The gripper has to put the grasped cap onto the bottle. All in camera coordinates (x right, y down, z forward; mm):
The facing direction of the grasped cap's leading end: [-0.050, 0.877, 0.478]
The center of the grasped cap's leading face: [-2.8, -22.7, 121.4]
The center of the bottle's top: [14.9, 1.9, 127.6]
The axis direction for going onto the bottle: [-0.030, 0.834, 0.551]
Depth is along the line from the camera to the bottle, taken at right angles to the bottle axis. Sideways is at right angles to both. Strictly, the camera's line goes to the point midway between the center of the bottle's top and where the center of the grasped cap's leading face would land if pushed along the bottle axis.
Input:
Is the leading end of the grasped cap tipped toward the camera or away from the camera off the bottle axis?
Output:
Toward
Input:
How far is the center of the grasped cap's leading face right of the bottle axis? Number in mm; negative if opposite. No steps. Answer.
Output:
-19.0
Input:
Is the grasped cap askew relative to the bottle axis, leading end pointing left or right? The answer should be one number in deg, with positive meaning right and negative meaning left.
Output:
-0.8
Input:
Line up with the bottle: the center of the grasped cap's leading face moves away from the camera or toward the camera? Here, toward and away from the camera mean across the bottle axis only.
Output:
Toward
